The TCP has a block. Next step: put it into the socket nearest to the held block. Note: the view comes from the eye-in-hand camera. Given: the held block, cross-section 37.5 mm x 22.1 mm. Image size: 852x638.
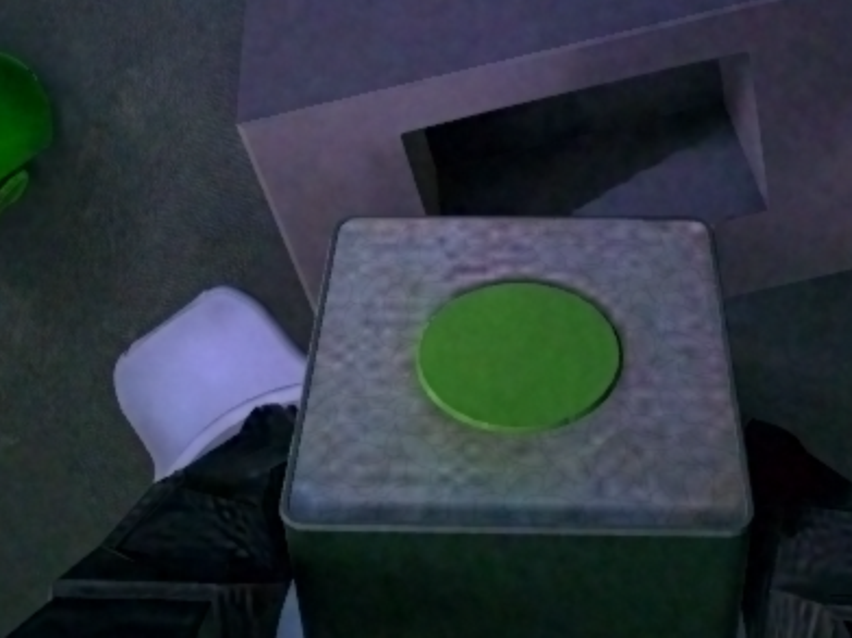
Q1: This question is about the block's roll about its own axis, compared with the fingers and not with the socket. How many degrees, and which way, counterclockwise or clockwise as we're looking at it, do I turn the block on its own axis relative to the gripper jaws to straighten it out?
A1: 5 degrees clockwise
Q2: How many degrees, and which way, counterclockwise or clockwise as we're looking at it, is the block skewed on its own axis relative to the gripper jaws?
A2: 5 degrees counterclockwise
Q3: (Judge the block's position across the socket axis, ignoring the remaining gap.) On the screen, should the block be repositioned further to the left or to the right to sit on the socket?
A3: It should be repositioned further to the right.
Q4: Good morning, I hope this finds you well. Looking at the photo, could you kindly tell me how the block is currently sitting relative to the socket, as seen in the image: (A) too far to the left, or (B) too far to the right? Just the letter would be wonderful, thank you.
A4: A
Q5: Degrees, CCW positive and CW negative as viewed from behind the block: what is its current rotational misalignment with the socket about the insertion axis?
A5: -11°
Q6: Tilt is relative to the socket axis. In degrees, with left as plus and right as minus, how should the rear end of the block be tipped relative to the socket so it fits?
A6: -7°
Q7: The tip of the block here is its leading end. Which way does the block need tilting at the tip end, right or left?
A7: Left
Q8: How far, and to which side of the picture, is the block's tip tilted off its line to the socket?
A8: 7° to the right
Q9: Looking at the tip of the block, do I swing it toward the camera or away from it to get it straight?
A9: Toward
